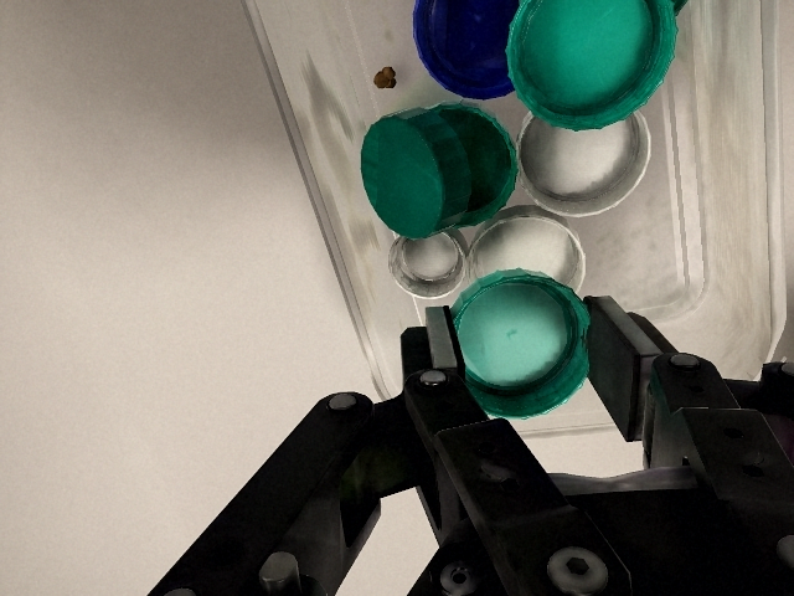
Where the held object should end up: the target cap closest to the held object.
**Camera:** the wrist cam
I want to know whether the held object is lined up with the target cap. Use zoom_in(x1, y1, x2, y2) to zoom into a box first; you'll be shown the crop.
zoom_in(400, 190, 660, 450)
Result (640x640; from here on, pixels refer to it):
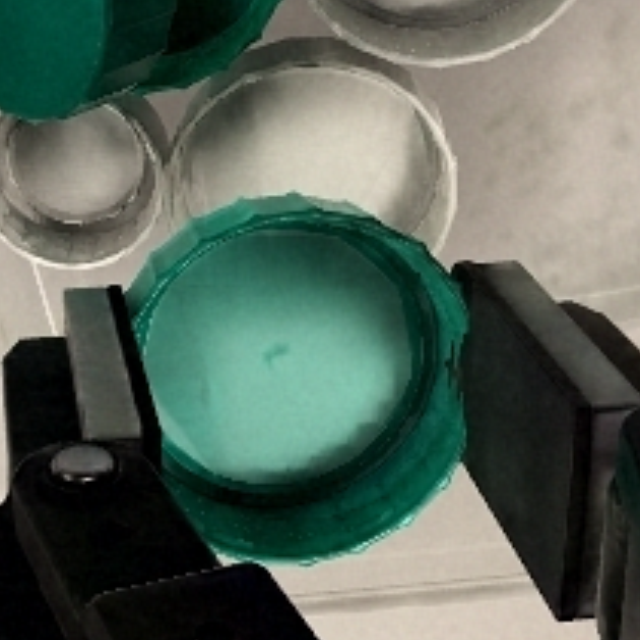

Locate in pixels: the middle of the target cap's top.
(307, 197)

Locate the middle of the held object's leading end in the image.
(276, 357)

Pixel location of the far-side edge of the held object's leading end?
(281, 515)

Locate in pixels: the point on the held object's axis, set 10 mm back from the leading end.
(293, 388)

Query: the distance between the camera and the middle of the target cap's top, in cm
20.7 cm

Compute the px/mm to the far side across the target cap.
6.6

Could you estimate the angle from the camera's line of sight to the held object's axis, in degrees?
23 degrees

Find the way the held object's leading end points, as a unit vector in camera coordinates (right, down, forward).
[-0.01, -0.28, 0.96]

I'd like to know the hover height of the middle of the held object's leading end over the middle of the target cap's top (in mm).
40 mm

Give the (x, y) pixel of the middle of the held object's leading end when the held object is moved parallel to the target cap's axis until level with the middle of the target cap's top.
(280, 210)

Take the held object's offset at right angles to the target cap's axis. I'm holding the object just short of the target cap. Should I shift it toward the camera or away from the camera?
I should shift it toward the camera.

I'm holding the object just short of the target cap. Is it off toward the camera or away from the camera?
It's off away from the camera.

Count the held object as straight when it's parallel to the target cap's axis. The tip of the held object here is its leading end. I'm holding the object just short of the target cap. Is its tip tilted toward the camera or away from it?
Away from the camera.

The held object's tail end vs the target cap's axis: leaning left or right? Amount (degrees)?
Right, 12 degrees

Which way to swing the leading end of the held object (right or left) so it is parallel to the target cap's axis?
Right
